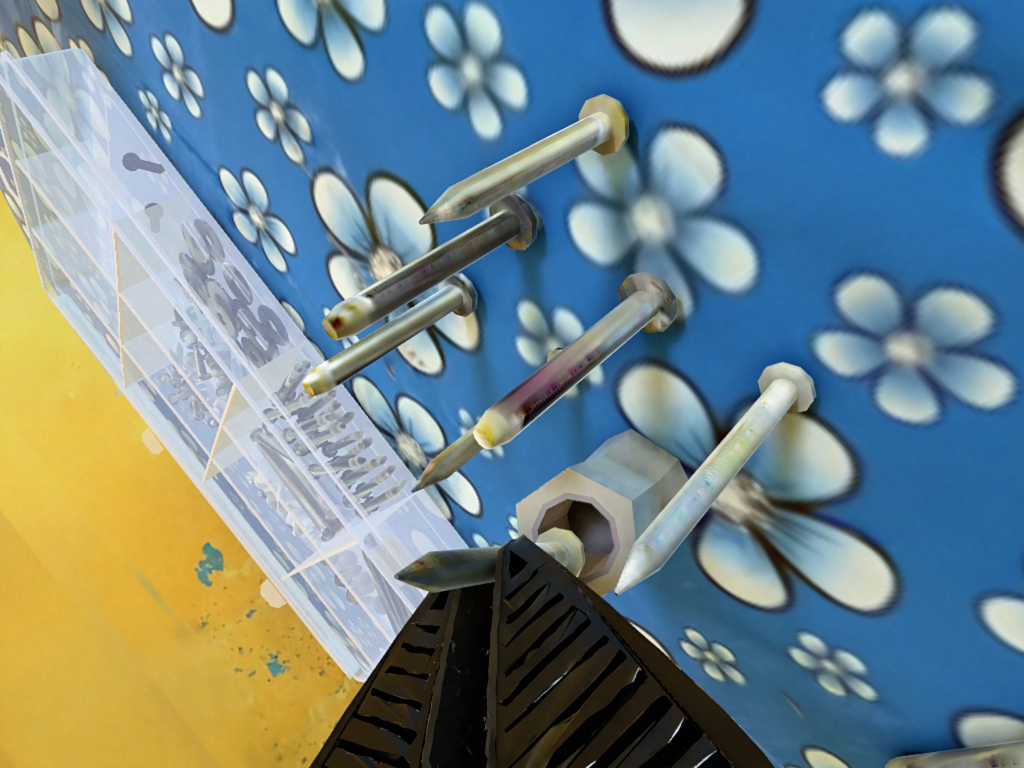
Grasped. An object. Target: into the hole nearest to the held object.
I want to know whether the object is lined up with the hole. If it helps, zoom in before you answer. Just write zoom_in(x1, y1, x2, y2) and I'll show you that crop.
zoom_in(450, 450, 660, 660)
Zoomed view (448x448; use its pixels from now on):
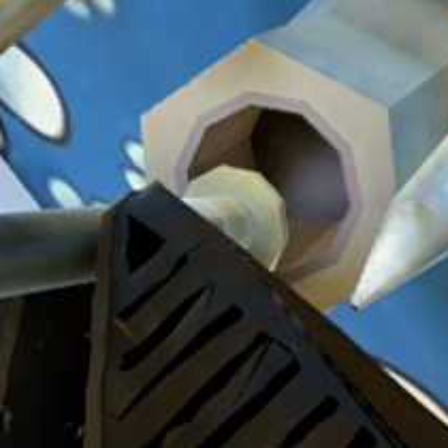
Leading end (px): (241, 224)
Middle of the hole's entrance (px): (266, 188)
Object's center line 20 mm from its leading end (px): (132, 238)
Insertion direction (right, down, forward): [0.36, 0.02, 0.93]
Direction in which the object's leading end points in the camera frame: [0.43, 0.18, 0.88]
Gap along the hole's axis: 1.3 mm
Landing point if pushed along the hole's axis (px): (246, 220)
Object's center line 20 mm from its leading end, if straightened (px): (155, 288)
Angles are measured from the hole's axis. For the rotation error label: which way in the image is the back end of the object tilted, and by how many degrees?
Left, 5°
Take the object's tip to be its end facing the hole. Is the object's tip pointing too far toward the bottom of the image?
Yes
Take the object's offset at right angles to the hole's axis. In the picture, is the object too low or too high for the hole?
It's too low in the picture.
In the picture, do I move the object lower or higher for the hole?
Move it higher in the picture.
